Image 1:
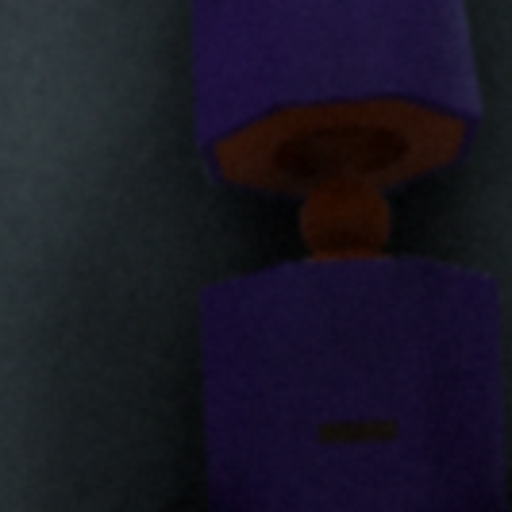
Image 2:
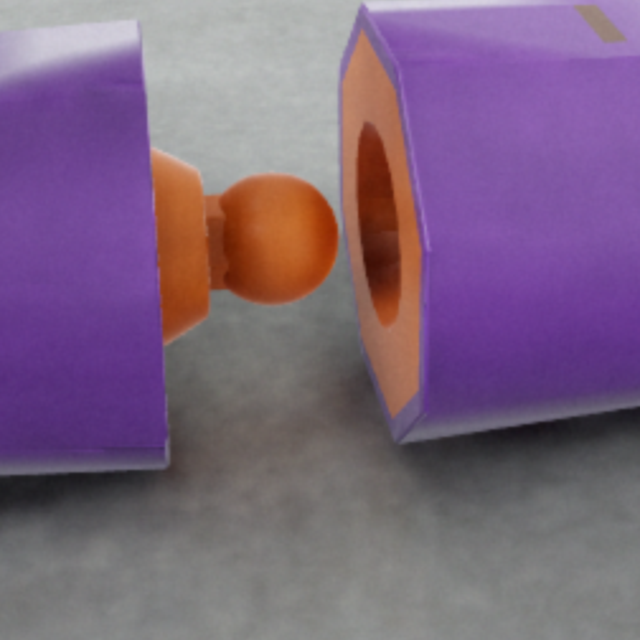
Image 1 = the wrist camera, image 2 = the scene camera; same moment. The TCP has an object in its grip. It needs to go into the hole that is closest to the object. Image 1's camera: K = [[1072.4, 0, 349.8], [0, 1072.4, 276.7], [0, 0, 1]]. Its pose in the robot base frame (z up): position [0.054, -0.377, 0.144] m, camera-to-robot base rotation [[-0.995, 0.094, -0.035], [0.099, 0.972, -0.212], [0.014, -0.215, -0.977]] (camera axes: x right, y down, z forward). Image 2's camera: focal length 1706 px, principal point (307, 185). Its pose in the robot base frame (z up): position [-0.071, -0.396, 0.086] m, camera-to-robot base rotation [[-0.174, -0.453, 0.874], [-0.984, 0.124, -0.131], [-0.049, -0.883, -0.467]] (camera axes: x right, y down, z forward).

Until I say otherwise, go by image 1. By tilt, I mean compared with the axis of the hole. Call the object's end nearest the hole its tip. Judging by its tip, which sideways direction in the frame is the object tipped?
Right
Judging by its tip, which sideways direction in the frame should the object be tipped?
Left
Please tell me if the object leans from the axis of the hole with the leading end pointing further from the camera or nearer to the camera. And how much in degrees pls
1 degree further
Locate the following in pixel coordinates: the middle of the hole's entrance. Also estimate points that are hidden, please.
(340, 151)
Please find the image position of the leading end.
(343, 178)
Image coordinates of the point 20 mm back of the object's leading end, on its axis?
(350, 337)
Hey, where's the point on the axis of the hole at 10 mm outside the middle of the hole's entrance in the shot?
(348, 229)
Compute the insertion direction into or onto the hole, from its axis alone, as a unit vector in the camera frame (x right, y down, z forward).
[-0.10, -0.97, 0.23]
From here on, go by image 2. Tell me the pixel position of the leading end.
(338, 234)
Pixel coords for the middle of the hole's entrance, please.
(378, 225)
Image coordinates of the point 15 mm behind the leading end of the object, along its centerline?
(155, 246)
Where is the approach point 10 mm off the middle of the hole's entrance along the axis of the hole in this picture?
(258, 238)
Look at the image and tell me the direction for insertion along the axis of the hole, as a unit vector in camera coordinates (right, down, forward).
[0.98, -0.11, 0.14]
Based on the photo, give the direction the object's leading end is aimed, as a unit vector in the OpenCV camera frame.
[0.99, -0.06, 0.10]
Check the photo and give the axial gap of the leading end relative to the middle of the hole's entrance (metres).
0.0034
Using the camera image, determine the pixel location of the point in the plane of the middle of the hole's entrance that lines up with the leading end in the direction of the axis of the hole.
(378, 229)
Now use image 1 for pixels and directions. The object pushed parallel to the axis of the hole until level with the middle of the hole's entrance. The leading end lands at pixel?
(340, 152)
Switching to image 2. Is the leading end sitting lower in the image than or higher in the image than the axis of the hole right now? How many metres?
0.0004 m lower
